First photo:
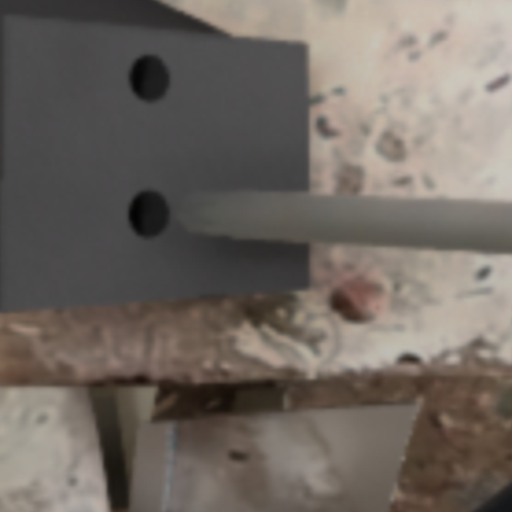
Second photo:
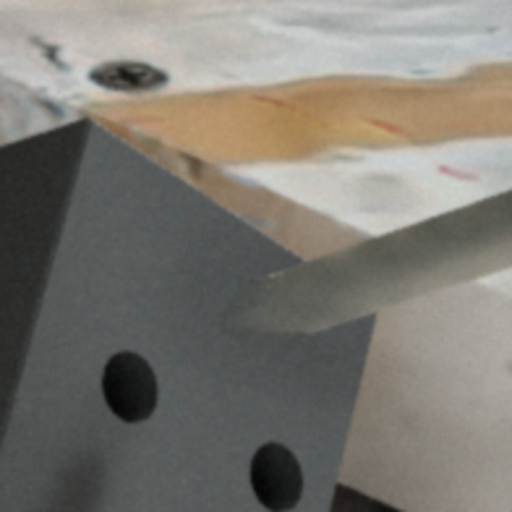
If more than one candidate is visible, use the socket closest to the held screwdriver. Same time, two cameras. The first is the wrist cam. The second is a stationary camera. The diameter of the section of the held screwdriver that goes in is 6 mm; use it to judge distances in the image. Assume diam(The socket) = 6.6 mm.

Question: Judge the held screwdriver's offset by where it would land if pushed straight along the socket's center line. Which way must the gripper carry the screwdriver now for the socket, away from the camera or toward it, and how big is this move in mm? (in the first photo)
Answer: Away from the camera, 4 mm.

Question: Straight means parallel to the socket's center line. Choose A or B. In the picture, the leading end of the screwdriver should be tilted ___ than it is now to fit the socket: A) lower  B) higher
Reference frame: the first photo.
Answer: A

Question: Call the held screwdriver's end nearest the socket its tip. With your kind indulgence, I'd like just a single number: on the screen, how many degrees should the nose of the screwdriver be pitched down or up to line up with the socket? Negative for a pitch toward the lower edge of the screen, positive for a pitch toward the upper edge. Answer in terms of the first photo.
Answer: -4°
